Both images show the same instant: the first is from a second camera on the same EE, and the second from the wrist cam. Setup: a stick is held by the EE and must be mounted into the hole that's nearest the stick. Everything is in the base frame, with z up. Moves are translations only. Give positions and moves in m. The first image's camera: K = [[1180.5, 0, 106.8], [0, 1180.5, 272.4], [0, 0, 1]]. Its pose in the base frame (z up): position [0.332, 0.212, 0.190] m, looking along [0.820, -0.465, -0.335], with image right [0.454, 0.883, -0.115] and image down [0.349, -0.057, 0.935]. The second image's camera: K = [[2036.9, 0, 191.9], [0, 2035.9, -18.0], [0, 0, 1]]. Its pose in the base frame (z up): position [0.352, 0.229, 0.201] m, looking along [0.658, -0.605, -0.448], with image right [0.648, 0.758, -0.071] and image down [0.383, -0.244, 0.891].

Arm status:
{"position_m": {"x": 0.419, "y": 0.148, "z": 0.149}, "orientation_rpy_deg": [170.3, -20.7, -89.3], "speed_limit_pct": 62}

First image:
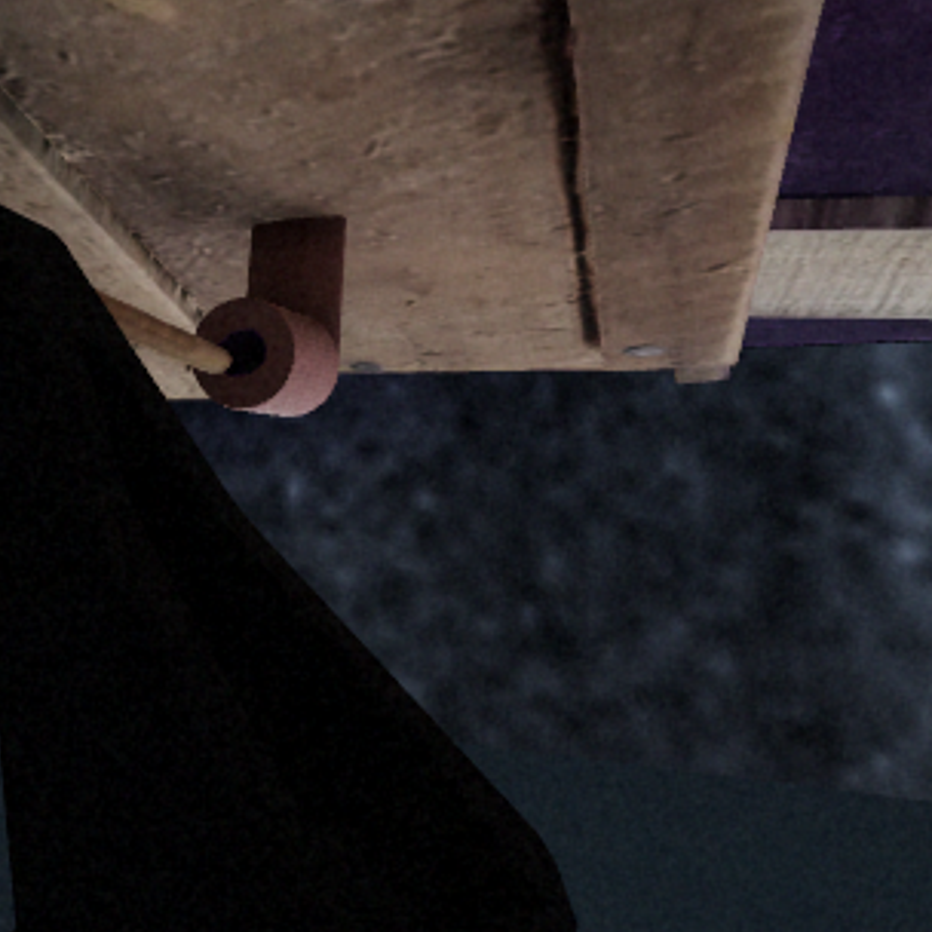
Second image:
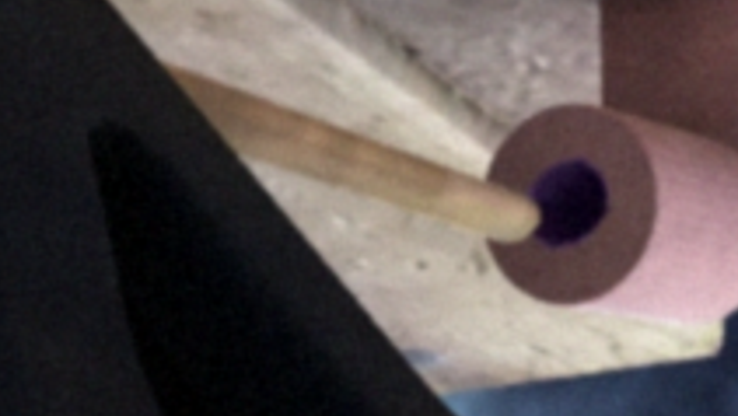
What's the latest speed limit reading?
62%
